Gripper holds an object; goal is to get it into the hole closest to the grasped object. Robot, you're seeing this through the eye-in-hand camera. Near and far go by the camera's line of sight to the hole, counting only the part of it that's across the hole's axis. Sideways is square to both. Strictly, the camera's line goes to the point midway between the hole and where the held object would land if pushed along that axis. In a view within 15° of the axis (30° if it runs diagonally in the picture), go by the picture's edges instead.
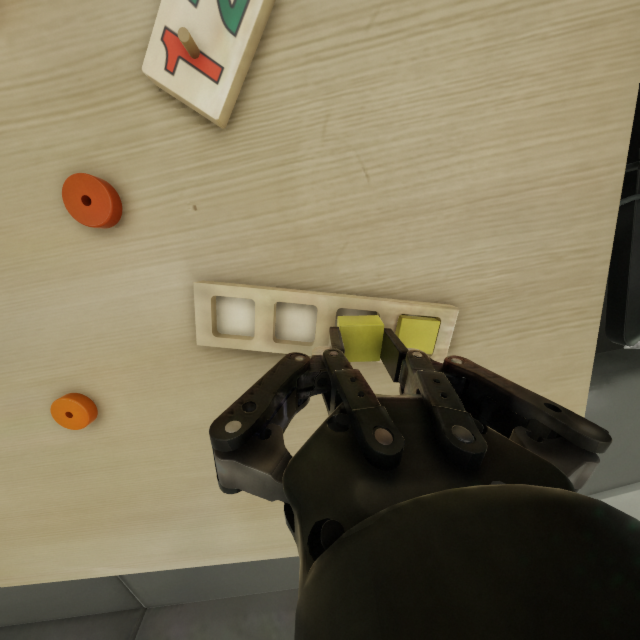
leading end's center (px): (356, 333)
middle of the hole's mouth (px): (355, 330)
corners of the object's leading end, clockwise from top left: (337, 315), (378, 314), (374, 349), (336, 350)
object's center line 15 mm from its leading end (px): (360, 343)
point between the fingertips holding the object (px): (358, 338)
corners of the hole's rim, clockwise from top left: (336, 307), (380, 311), (373, 352), (331, 348)
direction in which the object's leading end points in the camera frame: [-0.03, -0.42, 0.91]
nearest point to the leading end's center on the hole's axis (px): (357, 336)
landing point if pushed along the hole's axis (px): (354, 327)
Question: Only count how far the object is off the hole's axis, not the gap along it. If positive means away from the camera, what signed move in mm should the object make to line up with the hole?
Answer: +3 mm
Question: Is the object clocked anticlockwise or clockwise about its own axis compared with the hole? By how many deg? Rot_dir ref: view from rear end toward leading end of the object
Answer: anticlockwise, 6 degrees
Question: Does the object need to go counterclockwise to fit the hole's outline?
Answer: No
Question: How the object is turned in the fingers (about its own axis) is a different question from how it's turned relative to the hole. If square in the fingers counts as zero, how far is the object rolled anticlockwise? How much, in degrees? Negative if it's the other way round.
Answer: 2
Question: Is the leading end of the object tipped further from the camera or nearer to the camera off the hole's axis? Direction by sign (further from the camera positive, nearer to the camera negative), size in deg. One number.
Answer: -9
